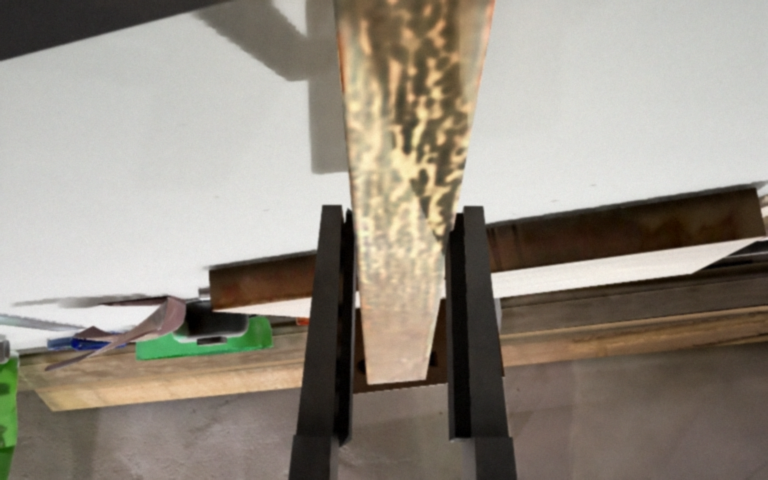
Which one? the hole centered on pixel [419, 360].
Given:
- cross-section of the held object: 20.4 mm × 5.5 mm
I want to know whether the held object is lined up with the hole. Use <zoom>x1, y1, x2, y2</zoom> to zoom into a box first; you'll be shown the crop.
<zoom>260, 240, 500, 480</zoom>
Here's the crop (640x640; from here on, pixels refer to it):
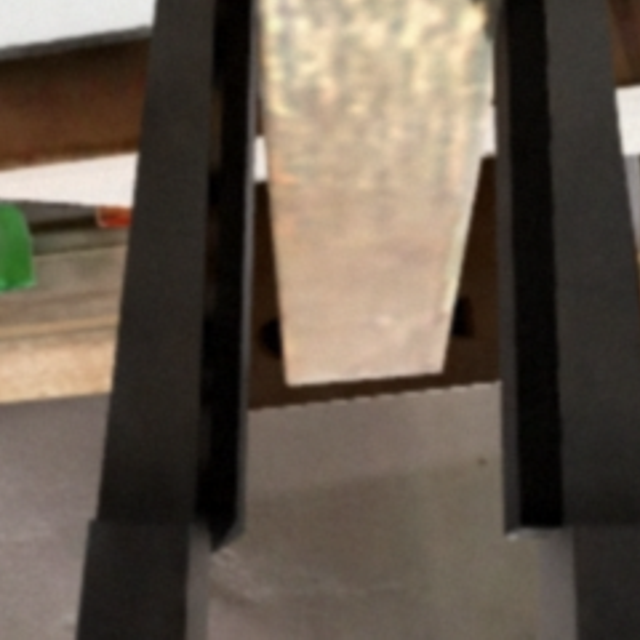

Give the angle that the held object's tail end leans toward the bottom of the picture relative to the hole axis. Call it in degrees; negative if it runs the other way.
-18.9

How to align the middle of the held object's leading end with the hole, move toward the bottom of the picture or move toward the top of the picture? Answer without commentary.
up

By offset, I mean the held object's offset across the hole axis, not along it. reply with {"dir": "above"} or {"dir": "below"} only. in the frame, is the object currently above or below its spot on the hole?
{"dir": "below"}

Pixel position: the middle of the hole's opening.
(424, 322)

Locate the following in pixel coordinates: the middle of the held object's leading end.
(362, 359)

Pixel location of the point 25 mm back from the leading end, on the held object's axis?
(365, 296)

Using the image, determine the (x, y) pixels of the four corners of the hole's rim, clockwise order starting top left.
(373, 307), (470, 296), (475, 337), (377, 348)

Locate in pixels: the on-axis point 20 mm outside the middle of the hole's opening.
(427, 323)

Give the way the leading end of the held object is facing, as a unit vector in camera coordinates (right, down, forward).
[0.00, 0.48, 0.88]

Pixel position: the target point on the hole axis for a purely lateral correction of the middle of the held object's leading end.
(496, 345)

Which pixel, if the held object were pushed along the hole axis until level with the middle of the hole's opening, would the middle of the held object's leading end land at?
(356, 329)
